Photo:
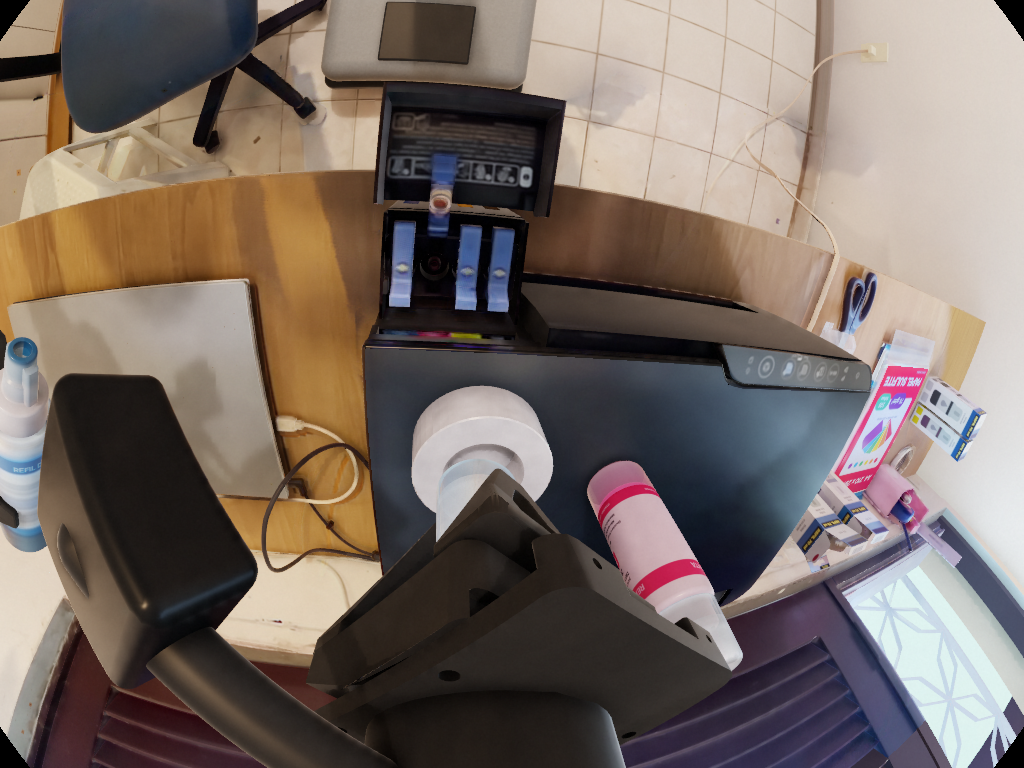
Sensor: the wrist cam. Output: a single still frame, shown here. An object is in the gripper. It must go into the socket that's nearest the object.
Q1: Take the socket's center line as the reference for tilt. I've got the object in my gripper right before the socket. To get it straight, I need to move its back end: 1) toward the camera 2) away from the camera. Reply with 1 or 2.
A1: 2
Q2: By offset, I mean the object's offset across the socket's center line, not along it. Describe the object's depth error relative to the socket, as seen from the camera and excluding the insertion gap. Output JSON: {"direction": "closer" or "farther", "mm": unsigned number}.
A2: {"direction": "closer", "mm": 4.1}
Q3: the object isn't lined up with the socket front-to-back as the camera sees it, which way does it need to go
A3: back, away from the camera
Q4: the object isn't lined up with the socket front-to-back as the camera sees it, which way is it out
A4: forward, toward the camera
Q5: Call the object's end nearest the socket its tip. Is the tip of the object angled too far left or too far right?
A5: Too far right
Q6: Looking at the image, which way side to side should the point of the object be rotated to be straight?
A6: Left
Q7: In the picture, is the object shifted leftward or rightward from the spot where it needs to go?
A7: It's shifted leftward.
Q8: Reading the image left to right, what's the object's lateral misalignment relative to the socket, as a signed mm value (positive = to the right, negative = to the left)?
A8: -4.0 mm
